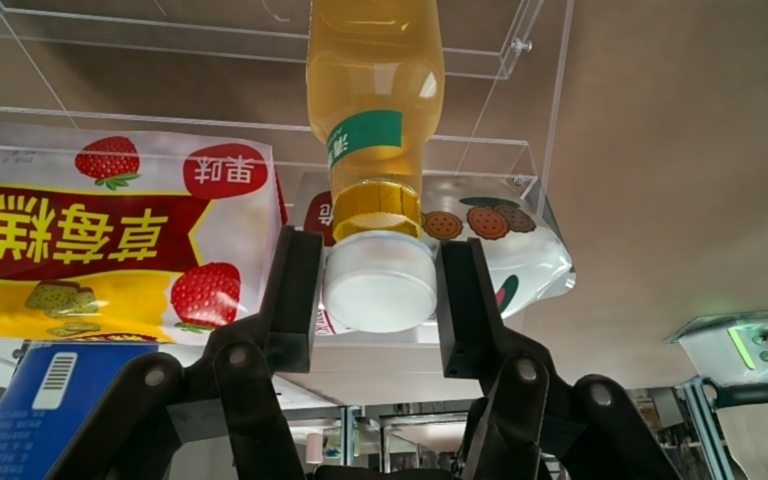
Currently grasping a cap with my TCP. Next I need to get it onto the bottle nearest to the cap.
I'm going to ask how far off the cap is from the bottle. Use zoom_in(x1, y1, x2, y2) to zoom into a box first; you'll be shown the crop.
zoom_in(290, 190, 450, 350)
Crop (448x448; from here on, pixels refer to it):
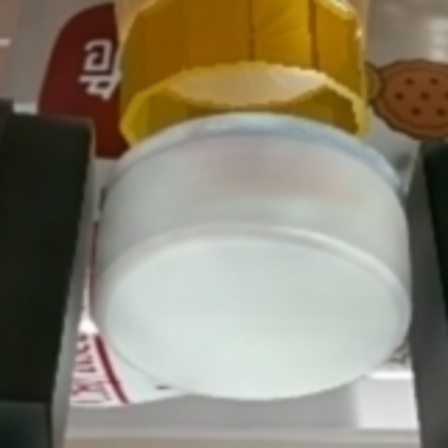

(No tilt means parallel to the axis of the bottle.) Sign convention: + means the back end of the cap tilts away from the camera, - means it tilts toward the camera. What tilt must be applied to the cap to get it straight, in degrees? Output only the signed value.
+12

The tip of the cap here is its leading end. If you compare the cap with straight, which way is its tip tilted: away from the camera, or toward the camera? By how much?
Away from the camera, 12 degrees

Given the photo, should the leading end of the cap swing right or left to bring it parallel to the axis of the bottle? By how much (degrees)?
Left, 2 degrees

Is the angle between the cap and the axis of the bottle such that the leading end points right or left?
Right

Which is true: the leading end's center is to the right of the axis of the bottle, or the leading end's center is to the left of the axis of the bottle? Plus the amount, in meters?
Right, 0.001 m

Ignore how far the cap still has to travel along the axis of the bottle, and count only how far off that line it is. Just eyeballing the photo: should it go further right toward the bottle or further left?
It should go further left.
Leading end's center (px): (253, 211)
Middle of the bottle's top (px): (245, 128)
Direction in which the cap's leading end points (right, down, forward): [0.01, -0.76, 0.65]
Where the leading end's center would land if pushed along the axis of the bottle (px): (251, 128)
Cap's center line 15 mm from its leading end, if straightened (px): (255, 322)
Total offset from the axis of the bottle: 0.001 m
